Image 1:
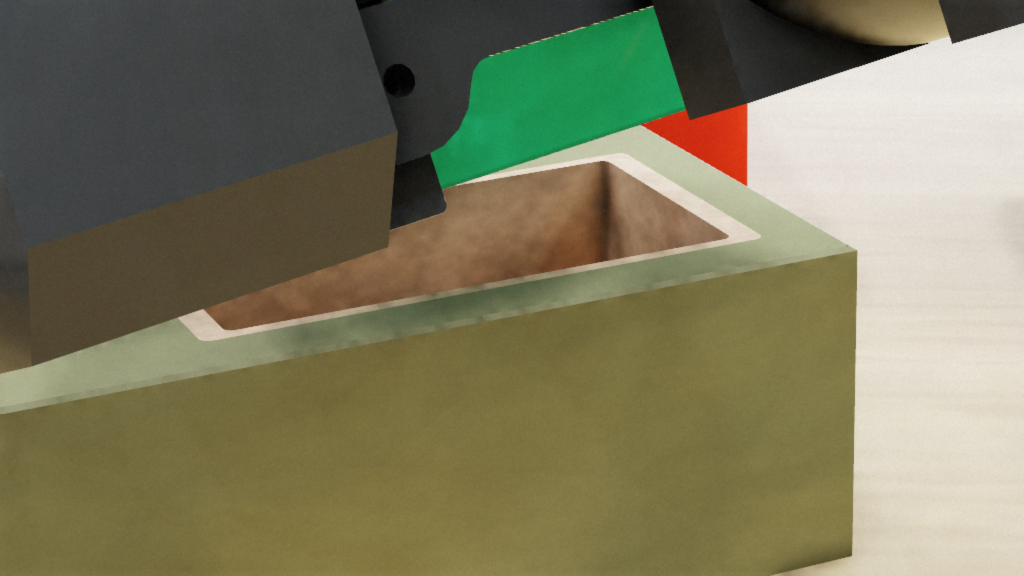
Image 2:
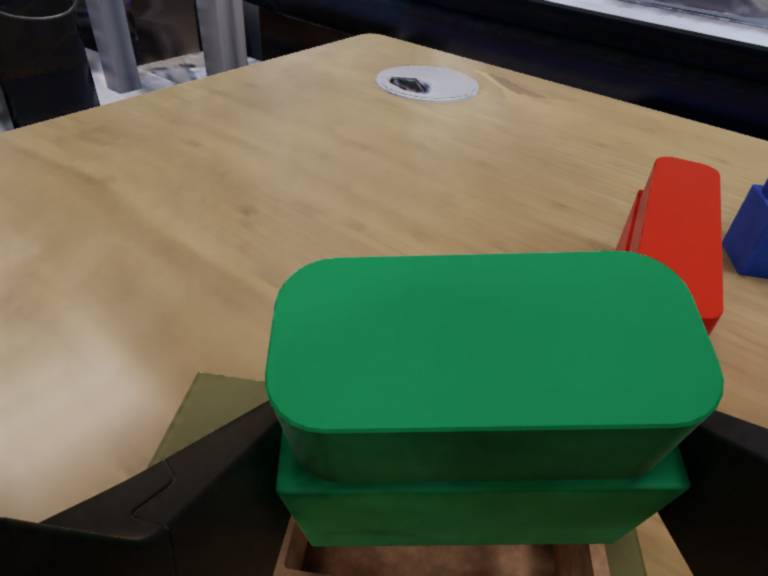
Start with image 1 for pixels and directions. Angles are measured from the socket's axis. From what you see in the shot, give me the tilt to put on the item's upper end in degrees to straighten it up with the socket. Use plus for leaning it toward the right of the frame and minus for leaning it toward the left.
-3°
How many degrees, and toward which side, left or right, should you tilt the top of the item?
3 degrees, left
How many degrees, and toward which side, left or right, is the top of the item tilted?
3 degrees, right
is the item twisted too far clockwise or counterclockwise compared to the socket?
counterclockwise
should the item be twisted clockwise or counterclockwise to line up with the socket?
clockwise
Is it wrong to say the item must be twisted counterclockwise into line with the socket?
Yes
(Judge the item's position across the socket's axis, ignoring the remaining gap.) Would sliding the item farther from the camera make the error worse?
Yes
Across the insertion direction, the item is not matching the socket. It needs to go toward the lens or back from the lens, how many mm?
Toward the lens, 2 mm.
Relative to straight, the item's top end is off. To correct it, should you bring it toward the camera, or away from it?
away
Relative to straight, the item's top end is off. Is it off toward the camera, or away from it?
toward
